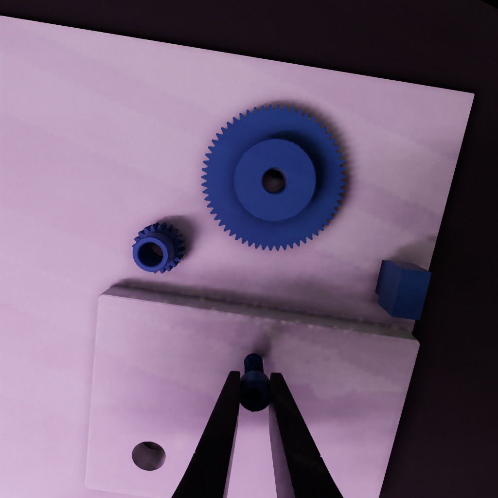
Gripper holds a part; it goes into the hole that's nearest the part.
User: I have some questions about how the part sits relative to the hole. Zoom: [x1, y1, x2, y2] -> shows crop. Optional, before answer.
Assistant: [200, 310, 300, 410]
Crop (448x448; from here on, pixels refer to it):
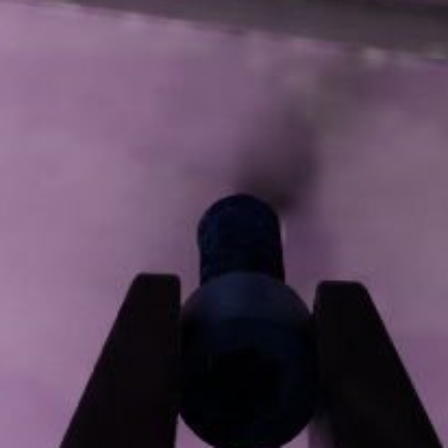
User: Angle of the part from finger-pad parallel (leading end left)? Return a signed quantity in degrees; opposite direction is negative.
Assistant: -1
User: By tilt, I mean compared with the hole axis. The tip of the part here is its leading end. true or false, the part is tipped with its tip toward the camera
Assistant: false
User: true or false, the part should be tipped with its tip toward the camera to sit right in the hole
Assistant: true
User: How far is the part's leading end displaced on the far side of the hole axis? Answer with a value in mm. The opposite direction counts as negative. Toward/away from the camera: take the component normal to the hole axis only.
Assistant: -3
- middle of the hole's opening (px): [240, 236]
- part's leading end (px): [239, 229]
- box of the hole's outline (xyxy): [197, 197, 283, 275]
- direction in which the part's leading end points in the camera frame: [0.00, -0.14, 0.99]
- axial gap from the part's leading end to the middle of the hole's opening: 4 mm
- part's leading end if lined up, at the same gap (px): [241, 256]
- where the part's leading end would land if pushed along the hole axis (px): [239, 210]
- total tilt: 3°
